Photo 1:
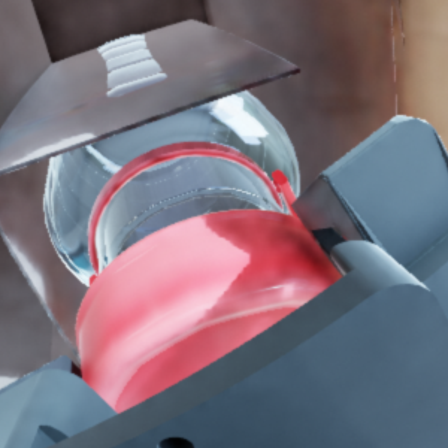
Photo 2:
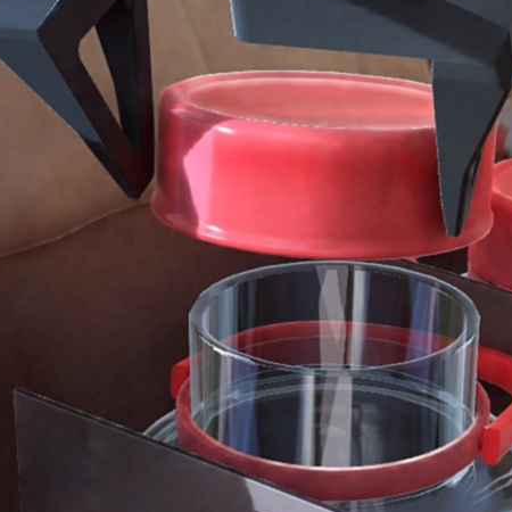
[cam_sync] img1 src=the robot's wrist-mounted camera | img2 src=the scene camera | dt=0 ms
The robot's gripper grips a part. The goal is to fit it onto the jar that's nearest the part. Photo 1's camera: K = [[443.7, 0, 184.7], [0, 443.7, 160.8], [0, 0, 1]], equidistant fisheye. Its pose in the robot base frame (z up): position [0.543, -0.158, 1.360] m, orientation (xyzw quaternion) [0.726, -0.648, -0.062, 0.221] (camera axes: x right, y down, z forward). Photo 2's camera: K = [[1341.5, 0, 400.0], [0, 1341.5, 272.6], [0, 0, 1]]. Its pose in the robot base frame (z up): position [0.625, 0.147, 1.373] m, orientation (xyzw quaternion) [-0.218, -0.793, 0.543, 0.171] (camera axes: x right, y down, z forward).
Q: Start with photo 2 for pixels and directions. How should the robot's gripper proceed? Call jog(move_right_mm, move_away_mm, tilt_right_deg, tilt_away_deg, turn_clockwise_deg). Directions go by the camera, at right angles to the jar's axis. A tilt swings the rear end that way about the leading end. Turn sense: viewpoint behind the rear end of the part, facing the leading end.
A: jog(4.6, 9.4, -2, -3, 0)
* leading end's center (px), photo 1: (216, 323)
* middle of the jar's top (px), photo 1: (204, 280)
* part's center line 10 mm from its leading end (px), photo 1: (223, 342)
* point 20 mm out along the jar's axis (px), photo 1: (214, 308)
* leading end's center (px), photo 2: (323, 210)
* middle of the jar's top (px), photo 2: (335, 310)
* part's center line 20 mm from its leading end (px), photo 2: (326, 149)
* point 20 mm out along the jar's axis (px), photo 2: (336, 254)
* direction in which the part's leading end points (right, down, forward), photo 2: [-0.07, 0.95, 0.30]
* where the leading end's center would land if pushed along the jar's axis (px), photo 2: (321, 320)
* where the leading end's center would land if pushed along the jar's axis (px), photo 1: (195, 266)
